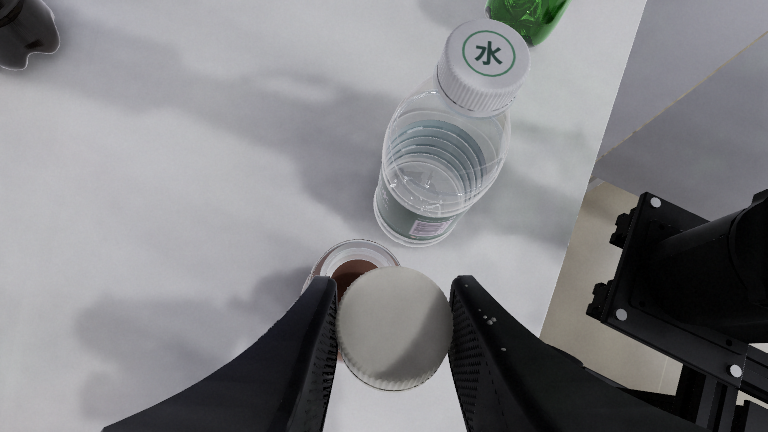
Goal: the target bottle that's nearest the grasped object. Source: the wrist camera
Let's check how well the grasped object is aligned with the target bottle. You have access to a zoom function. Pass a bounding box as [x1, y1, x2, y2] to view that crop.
[210, 92, 550, 432]
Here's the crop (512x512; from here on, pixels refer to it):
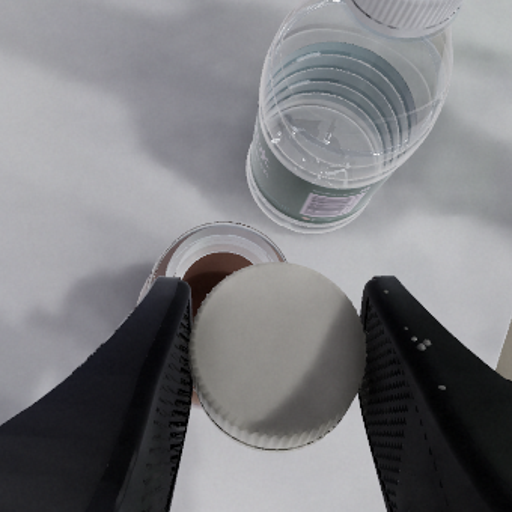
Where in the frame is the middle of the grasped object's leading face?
(275, 365)
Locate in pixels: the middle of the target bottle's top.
(224, 283)
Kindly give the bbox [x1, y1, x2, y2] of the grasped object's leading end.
[193, 288, 356, 453]
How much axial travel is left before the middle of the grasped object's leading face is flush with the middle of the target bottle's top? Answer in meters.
Hard to tell when looking along the axis: probably 0.0030 to 0.0180 m. A look from the side would settle it.
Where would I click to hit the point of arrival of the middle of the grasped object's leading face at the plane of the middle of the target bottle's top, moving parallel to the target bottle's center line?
(271, 366)
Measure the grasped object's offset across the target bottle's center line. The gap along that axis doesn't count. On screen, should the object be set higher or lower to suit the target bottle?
higher
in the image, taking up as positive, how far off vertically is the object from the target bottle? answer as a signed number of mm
-16.9 mm
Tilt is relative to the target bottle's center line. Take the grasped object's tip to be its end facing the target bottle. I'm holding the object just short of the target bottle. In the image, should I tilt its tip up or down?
Up
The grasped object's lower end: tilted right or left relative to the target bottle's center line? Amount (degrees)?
4° right
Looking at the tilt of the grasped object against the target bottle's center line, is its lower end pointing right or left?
right
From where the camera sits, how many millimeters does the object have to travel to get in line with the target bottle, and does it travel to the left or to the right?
9.8 mm, to the left
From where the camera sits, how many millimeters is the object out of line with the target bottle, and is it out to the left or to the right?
9.8 mm, to the right
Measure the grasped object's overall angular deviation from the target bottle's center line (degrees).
13
